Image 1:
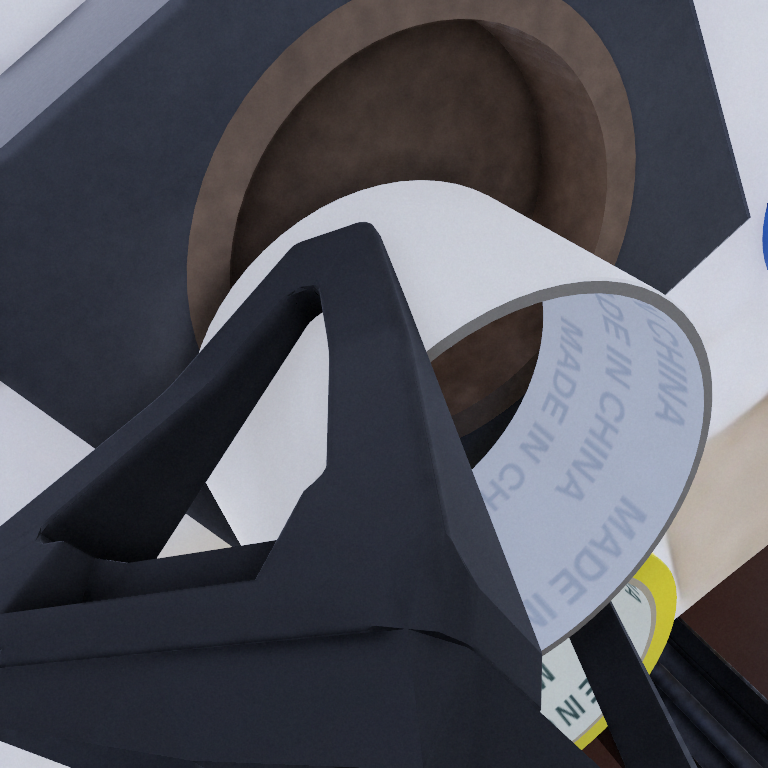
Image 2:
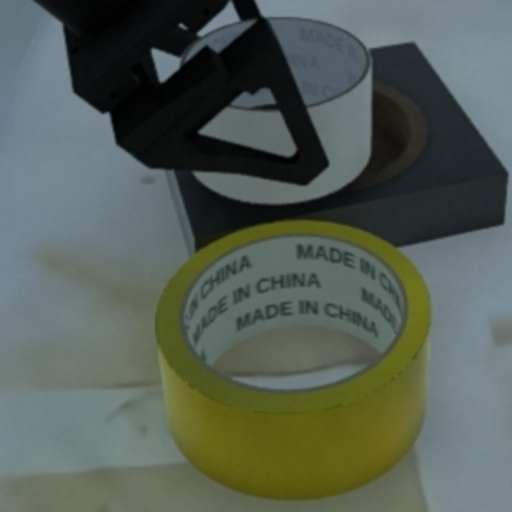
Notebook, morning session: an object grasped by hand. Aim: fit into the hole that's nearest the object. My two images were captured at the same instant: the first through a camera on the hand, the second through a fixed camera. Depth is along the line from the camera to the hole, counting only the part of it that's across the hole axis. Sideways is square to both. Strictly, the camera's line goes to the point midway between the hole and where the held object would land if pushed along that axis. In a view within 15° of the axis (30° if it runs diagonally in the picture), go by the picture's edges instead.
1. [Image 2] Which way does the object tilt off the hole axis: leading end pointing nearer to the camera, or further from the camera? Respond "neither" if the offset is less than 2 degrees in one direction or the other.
neither
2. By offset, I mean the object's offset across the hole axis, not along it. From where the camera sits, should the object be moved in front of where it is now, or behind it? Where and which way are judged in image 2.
behind
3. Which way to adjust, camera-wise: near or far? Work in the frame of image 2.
Far.
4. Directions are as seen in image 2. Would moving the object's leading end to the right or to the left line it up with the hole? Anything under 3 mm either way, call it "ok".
right
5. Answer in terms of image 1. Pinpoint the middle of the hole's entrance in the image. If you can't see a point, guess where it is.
[436, 250]
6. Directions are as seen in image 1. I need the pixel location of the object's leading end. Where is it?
[387, 379]
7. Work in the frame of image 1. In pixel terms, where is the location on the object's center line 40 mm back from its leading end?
[503, 495]
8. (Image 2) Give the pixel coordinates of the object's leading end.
[280, 149]
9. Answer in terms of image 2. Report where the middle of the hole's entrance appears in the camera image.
[322, 129]
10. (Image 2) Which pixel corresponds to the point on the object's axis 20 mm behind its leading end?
[278, 111]
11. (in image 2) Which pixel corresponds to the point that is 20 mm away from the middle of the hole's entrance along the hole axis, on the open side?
[321, 92]
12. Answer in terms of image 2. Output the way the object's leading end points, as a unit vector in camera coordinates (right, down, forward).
[-0.03, 0.85, 0.52]
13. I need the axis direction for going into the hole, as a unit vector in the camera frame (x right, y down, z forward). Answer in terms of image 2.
[-0.03, 0.85, 0.53]
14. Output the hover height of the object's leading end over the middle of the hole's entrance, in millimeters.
3.0 mm
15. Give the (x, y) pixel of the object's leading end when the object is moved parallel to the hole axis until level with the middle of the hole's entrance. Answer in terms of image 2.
[280, 154]
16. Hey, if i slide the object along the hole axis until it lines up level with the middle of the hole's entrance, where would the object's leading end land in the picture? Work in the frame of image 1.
[380, 372]
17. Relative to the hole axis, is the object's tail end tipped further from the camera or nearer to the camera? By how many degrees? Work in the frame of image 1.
nearer, 1 degree
